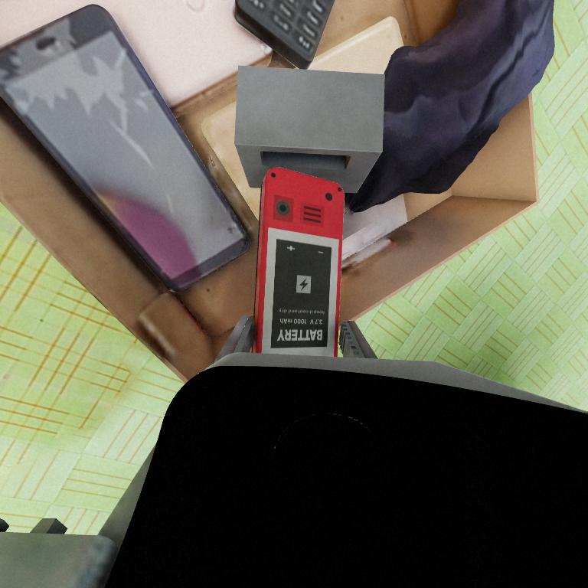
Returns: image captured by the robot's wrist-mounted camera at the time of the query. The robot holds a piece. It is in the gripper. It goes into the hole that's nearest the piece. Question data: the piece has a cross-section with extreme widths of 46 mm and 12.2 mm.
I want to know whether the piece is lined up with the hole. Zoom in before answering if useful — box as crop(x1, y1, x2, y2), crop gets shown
crop(140, 100, 480, 440)
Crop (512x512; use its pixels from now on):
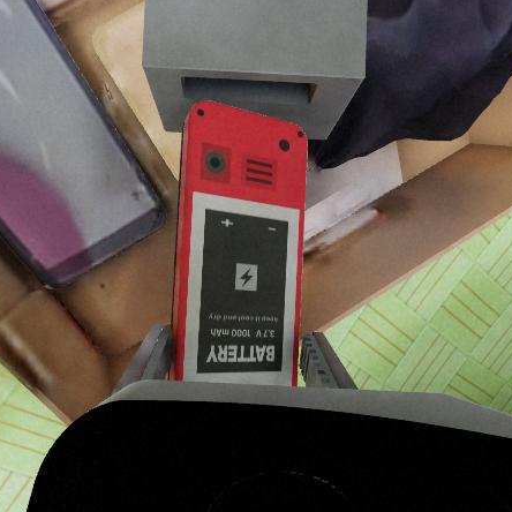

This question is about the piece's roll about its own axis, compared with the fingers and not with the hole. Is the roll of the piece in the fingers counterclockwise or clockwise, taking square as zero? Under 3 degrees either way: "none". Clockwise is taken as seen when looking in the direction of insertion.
clockwise

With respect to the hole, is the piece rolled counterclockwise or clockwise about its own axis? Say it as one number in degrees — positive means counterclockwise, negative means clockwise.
-21

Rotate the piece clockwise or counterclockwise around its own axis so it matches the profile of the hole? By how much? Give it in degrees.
counterclockwise, 21 degrees

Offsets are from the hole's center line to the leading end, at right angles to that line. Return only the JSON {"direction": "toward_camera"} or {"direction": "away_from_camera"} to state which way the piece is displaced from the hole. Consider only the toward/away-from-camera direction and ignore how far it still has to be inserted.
{"direction": "away_from_camera"}

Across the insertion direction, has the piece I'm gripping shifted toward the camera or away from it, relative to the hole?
It has shifted away from the camera.

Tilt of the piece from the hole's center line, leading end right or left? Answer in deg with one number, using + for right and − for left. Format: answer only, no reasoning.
1
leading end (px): x=247, y=119
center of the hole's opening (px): x=248, y=91
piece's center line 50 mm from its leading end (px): x=240, y=254
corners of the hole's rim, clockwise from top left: x=180, y=76, x=318, y=83, x=309, y=104, x=184, y=98
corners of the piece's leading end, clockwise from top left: x=199, y=95, x=303, y=124, x=286, y=138, x=189, y=113
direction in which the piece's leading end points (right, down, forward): [0.05, -1.00, 0.04]
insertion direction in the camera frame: [0.04, -1.00, 0.03]
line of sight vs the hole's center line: 59 degrees
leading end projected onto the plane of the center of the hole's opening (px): x=248, y=98
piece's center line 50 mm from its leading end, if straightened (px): x=241, y=254
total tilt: 1 degree
